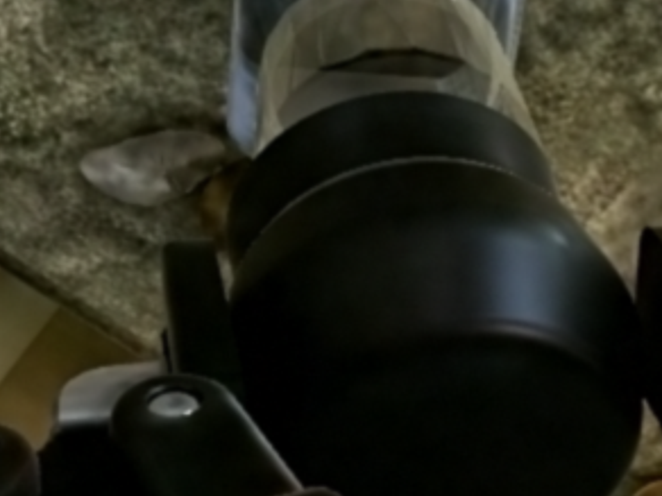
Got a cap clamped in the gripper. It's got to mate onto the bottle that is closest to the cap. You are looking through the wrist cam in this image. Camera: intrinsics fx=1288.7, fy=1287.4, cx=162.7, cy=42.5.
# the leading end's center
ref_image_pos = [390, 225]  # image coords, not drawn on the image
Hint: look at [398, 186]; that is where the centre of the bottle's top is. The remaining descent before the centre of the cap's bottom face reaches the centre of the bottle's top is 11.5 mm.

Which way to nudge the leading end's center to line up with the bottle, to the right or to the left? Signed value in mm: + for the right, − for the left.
2.0
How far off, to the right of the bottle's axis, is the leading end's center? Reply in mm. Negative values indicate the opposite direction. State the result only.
-2.0
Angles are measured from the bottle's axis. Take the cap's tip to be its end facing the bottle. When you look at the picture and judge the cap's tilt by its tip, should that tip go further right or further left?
The tip should go further right.
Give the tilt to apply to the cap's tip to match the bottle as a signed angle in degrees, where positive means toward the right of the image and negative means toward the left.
+4.0°
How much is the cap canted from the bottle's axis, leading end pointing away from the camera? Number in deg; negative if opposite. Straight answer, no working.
-12.8
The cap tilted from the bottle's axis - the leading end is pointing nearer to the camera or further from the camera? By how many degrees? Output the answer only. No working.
12.8 degrees nearer
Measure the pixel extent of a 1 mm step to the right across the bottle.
6.7
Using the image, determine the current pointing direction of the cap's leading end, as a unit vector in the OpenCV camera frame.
[-0.02, -0.54, 0.84]
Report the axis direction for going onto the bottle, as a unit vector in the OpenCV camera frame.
[0.09, -0.36, 0.93]
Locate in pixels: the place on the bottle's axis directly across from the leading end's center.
[404, 223]
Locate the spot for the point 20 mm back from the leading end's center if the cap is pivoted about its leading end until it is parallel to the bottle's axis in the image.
[401, 300]
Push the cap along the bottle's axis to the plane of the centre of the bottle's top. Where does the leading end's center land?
[384, 188]
